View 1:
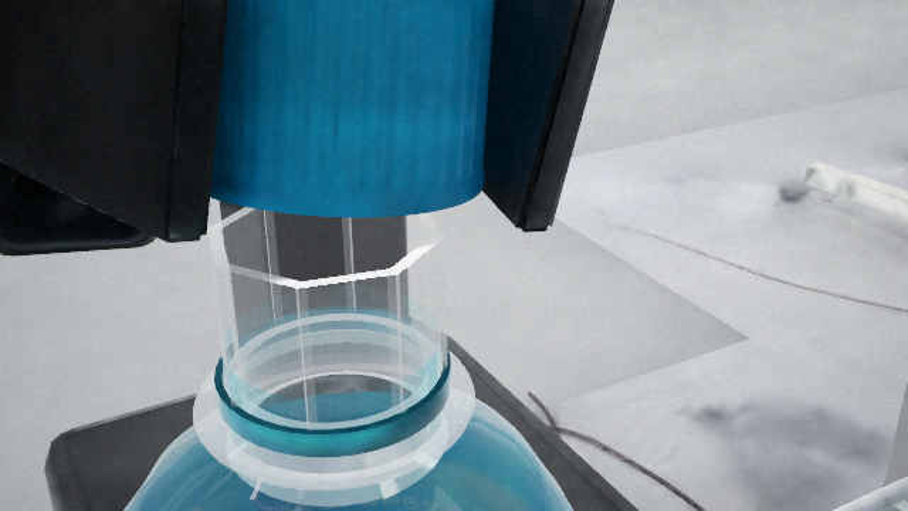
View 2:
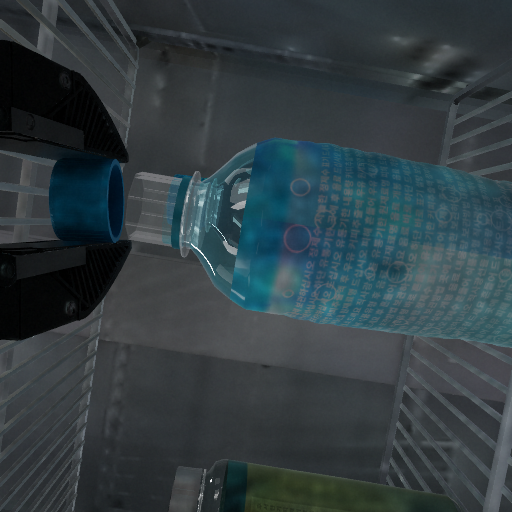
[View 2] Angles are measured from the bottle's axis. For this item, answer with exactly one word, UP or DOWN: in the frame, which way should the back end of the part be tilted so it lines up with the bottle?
UP
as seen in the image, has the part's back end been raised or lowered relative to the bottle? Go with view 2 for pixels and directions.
it's been lowered.
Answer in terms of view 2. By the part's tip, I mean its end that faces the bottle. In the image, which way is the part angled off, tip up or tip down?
Tip up
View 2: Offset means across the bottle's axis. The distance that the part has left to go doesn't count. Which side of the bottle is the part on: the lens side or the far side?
the far side
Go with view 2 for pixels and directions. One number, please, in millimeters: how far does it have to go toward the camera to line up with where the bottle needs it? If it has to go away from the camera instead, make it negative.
+3.1 mm
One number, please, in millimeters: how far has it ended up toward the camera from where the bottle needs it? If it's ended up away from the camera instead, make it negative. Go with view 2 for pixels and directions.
-3.1 mm
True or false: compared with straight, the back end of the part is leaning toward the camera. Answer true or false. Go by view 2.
true
